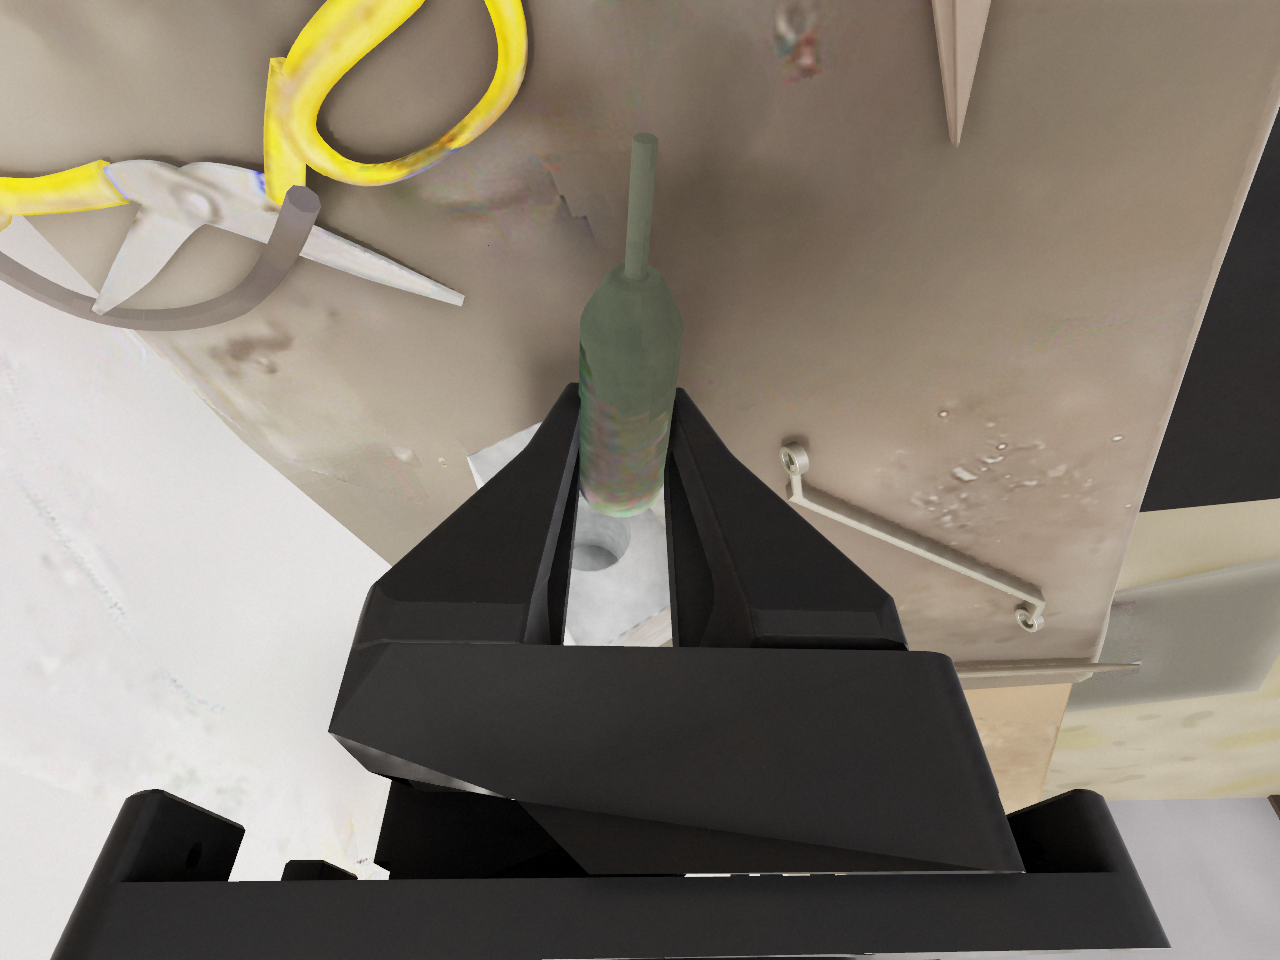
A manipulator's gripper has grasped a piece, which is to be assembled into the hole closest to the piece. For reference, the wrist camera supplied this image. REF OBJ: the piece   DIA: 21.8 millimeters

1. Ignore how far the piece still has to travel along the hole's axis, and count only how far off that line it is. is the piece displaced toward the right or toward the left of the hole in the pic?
toward the right
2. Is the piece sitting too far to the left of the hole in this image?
No
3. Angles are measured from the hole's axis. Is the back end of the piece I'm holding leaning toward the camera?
No.
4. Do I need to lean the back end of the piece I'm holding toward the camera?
Yes.
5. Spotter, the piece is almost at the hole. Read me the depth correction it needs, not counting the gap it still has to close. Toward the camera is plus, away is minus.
+2.4 mm
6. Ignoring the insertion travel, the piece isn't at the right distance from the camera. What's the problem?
It's too far from the camera.
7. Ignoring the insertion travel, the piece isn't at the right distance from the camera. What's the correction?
Bring it closer to the camera.
